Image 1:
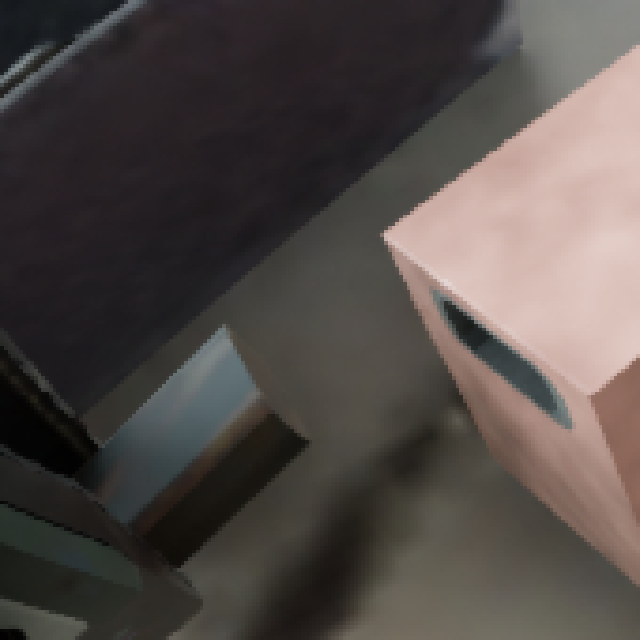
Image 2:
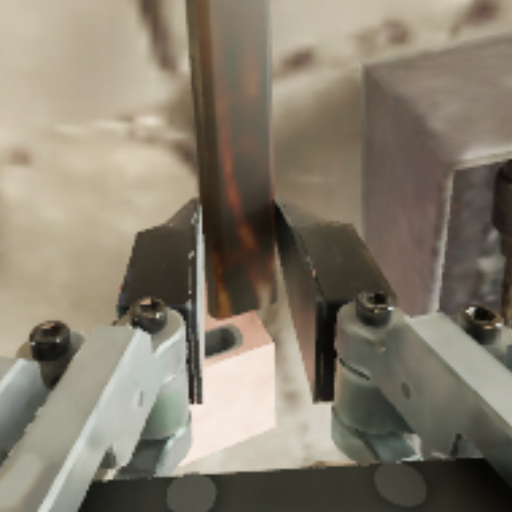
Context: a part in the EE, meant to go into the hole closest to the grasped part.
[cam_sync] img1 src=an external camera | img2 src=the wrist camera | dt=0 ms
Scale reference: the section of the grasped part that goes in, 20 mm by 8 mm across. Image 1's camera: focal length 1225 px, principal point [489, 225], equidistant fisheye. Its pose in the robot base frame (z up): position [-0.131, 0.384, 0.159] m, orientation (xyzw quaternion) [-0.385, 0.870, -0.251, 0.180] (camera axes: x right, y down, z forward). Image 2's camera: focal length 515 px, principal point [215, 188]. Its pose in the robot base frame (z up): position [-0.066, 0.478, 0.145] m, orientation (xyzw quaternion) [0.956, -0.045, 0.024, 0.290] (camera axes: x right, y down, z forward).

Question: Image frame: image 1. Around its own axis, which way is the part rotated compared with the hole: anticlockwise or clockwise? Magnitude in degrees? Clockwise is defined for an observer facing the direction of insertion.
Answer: anticlockwise, 6°
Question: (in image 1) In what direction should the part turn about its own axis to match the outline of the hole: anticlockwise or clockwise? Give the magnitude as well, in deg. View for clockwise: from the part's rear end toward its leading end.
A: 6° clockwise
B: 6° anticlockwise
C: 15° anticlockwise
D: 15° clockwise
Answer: A
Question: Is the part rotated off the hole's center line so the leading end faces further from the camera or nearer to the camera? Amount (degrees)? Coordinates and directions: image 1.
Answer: nearer, 14°
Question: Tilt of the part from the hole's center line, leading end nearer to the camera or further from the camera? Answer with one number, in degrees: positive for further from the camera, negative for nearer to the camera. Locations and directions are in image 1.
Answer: -14
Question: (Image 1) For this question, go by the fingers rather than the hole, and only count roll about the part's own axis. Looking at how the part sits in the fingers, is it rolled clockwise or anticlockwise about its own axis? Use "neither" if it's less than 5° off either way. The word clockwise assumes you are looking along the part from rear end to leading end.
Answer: anticlockwise
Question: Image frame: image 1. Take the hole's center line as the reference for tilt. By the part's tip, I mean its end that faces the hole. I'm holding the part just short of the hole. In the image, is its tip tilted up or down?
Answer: Up
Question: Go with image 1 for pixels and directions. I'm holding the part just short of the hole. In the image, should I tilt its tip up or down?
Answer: Down
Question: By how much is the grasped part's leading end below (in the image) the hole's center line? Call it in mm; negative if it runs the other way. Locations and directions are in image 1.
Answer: -13.5
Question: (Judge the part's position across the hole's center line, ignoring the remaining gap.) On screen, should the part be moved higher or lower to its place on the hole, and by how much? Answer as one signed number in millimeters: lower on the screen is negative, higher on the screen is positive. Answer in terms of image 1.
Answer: -13.5 mm
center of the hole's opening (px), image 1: [499, 357]
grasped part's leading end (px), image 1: [266, 381]
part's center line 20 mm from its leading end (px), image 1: [140, 503]
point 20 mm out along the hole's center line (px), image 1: [357, 469]
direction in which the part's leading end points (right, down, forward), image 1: [0.72, -0.69, 0.06]
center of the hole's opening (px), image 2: [203, 346]
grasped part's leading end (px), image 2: [242, 305]
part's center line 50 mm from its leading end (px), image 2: [233, 124]
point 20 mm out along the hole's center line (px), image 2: [196, 299]
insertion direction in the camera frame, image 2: [0.07, 0.83, 0.56]
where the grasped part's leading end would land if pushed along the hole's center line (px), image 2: [245, 357]
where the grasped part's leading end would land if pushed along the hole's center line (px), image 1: [422, 262]
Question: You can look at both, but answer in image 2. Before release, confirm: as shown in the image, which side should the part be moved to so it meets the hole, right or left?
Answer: Left
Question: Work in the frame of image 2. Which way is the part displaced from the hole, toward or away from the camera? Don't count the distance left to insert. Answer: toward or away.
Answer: toward
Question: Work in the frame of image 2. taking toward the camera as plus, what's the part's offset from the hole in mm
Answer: +5.6 mm
